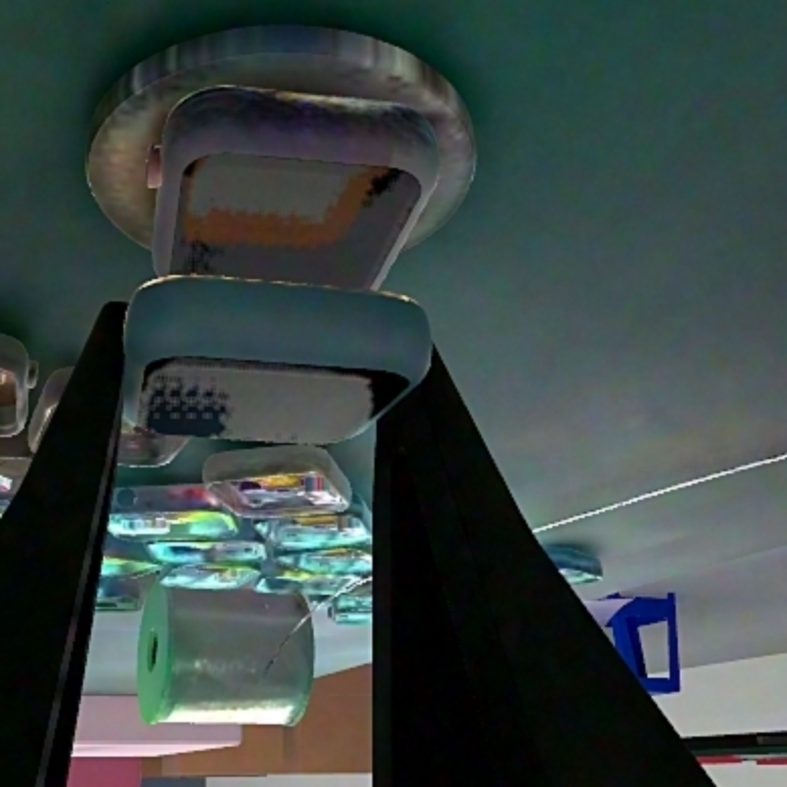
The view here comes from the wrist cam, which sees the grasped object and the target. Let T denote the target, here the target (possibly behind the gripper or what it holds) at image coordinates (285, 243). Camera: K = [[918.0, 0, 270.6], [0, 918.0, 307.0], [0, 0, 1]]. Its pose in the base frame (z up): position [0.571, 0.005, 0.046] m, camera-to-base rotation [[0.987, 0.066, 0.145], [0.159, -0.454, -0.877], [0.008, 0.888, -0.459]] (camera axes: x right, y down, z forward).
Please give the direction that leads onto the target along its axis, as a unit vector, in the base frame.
[0.00, 0.00, -1.00]
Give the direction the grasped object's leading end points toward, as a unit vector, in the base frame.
[0.01, 0.11, -0.99]
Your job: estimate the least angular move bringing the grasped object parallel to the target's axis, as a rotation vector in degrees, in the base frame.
[-6, 1, 0]
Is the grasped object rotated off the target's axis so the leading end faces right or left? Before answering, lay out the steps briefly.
Leading end at [262, 341]
10 mm back along its center line: [260, 414]
If it were straight, that would be at [263, 411]
The difference has a component of 2.4 px left
At about 7.67 px/mm, that's 2.4 / 7.67 = 0.3 mm
Its back end leans asin(0.3 / 10) = 2° that way, so its leading end points right
So: Right
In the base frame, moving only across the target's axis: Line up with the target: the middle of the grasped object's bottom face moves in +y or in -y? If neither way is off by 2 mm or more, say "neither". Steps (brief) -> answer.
Move right ≈ 3.3 mm, along [0.99, 0.17, 0.00]
Move away from the camera ≈ -0.2 mm, along [0.17, -0.99, 0.00]
y: 3.3 × 0.17 + -0.2 × -0.99 = 0.8 mm
So: neither
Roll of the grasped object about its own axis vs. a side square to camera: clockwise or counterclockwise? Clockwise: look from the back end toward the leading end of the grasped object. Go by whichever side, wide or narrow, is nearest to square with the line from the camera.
Clockwise
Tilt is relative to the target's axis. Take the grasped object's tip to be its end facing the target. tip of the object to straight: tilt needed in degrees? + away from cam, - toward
+6°
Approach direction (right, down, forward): [-0.01, -0.89, 0.46]
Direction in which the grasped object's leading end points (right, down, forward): [0.02, -0.93, 0.36]
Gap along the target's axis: 15.3 mm
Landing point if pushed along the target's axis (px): [262, 244]
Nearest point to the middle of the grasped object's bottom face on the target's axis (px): [287, 341]
